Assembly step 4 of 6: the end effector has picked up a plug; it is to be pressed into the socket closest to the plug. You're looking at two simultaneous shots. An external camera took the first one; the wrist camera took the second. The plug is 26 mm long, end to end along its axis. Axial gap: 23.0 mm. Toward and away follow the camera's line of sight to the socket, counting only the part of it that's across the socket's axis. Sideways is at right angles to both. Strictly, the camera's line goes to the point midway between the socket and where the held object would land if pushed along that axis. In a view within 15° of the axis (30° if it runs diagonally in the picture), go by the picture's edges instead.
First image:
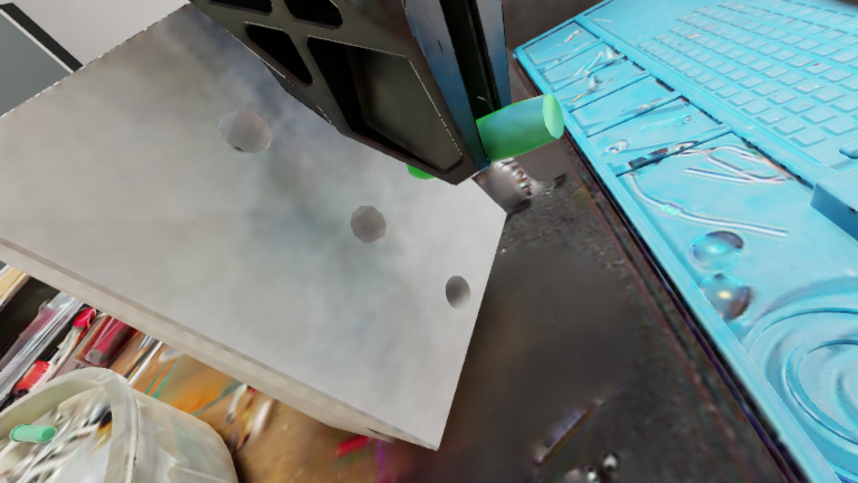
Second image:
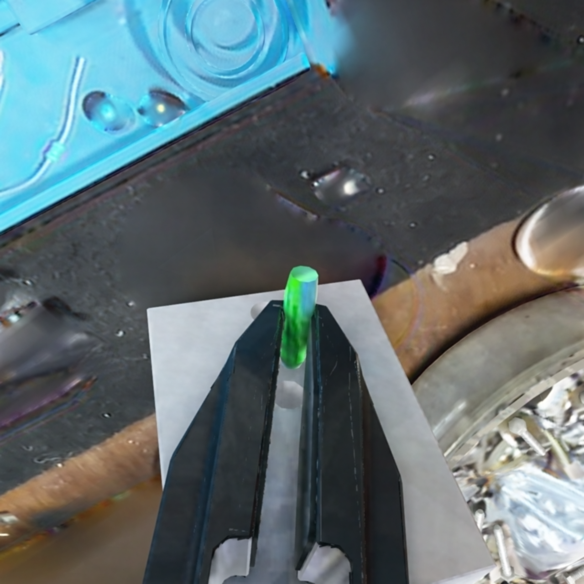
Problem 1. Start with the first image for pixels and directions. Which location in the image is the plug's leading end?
[416, 165]
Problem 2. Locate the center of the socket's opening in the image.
[368, 224]
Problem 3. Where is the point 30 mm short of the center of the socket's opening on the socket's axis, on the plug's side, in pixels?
[455, 175]
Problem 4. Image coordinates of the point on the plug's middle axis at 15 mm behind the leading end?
[481, 142]
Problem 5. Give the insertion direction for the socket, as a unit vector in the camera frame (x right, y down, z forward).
[-0.62, 0.24, 0.75]
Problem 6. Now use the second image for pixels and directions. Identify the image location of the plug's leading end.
[291, 362]
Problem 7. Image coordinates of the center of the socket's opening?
[288, 394]
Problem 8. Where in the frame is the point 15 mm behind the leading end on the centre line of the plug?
[299, 315]
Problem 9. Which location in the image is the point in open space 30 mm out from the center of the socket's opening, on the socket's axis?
[297, 328]
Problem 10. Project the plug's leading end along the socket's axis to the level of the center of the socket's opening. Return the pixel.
[284, 409]
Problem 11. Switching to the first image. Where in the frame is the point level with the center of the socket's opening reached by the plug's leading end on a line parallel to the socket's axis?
[358, 205]
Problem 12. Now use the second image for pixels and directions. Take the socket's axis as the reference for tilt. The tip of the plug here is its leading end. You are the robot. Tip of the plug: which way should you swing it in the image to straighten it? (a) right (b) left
a
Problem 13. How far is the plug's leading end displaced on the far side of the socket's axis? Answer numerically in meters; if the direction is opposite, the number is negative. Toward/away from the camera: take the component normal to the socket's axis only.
-0.0049
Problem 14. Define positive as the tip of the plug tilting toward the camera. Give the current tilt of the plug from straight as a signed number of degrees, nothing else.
10
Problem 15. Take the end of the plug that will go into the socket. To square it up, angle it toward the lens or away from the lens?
Away from the lens
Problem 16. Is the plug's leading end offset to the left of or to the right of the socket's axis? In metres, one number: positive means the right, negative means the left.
-0.0005
